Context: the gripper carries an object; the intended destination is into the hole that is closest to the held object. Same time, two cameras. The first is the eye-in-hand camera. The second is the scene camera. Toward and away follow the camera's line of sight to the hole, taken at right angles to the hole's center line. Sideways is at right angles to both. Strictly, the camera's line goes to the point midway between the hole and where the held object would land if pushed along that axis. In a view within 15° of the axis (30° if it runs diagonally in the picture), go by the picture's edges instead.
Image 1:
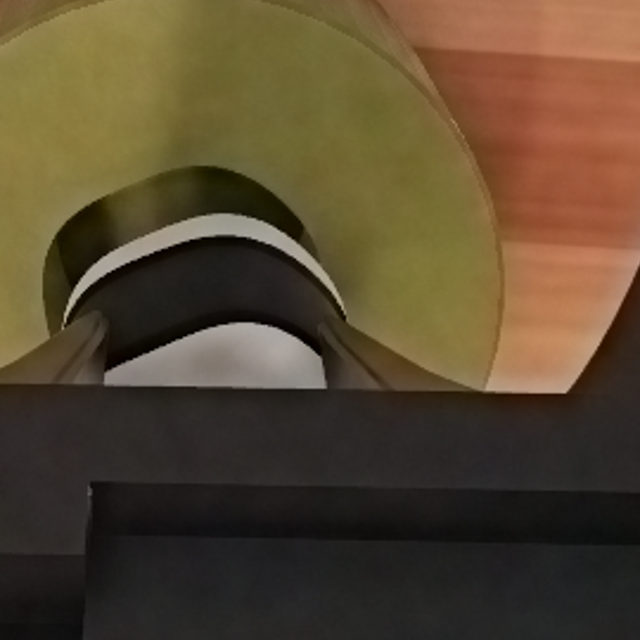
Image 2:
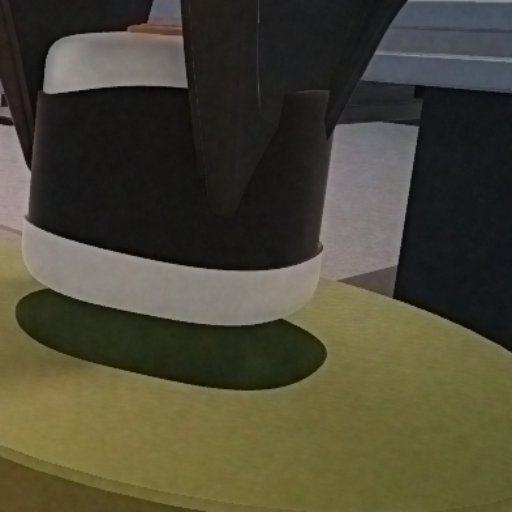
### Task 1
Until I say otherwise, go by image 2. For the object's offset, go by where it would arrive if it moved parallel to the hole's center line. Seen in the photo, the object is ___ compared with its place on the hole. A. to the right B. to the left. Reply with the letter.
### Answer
B
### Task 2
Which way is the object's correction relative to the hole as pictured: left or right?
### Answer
Right
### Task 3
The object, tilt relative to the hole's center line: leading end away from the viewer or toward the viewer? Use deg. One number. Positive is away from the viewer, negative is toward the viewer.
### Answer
0
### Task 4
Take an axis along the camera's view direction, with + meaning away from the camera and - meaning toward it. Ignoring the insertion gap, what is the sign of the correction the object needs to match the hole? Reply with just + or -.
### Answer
-
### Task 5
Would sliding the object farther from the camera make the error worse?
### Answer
Yes
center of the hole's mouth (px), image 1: [182, 298]
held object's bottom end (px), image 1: [204, 337]
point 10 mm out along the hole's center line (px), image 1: [183, 342]
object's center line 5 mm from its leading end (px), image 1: [205, 360]
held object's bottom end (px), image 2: [160, 281]
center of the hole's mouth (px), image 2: [163, 326]
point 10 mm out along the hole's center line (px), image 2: [171, 249]
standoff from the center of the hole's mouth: 4.6 mm
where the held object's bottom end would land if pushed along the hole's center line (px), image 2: [156, 316]
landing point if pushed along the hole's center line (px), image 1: [203, 317]
